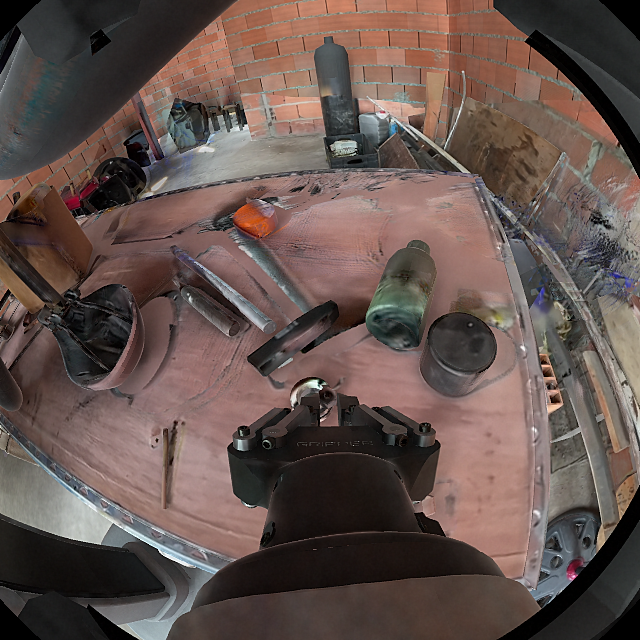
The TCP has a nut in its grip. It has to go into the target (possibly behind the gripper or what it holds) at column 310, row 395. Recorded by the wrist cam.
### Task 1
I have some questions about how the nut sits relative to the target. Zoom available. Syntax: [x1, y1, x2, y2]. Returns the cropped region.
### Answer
[270, 350, 380, 460]
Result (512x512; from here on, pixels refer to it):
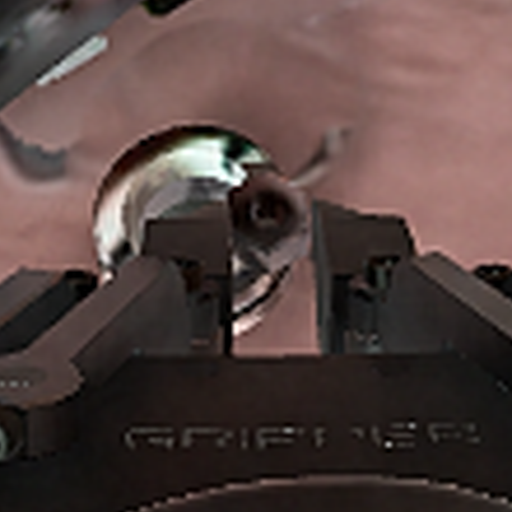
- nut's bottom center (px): (266, 235)
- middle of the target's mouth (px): (189, 211)
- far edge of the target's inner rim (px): (170, 154)
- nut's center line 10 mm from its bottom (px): (268, 209)
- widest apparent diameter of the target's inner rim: 134 px
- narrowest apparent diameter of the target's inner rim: 121 px
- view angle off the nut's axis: 25.6°
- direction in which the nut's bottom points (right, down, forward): [0.00, 0.66, 0.75]
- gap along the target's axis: 17.2 mm
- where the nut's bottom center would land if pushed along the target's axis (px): (276, 267)

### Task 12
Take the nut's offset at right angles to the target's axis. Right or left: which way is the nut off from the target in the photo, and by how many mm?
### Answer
Right, 11.6 mm

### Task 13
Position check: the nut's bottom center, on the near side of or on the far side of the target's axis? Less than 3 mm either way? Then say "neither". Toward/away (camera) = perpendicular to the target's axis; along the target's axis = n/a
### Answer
near side

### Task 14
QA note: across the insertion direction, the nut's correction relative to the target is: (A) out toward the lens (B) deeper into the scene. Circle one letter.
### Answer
B
